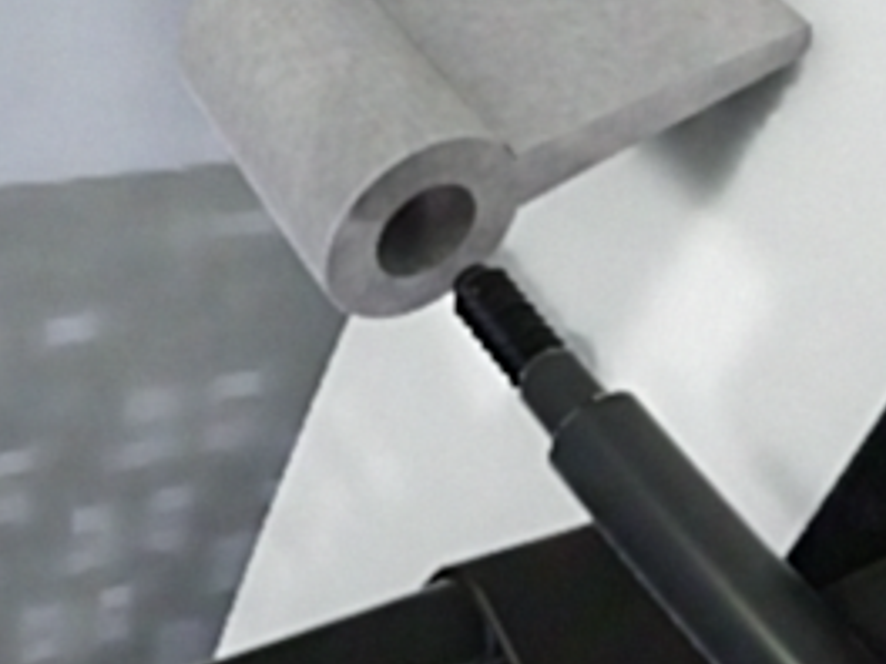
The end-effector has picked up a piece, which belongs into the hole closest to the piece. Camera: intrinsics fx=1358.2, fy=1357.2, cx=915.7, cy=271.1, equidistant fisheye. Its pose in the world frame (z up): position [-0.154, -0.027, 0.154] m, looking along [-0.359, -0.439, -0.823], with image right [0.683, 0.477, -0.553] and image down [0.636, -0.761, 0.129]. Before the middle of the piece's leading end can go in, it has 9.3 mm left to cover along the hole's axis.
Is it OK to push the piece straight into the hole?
Yes. It's lined up and straight, so guide it straight in.

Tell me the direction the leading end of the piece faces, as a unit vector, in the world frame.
[-1.00, 0.01, -0.01]

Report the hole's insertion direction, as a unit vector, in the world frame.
[-1.00, 0.00, 0.00]

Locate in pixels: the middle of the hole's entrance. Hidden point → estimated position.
(426, 231)

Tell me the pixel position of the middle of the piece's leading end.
(470, 279)

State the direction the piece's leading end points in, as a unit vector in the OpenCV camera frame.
[-0.67, -0.65, 0.36]

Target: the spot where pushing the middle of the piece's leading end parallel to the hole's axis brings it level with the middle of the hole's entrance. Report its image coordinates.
(430, 230)

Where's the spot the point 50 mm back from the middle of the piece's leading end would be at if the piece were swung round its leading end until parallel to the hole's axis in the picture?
(738, 591)

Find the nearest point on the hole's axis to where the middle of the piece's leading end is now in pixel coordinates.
(466, 280)

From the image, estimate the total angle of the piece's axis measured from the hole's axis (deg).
1 deg
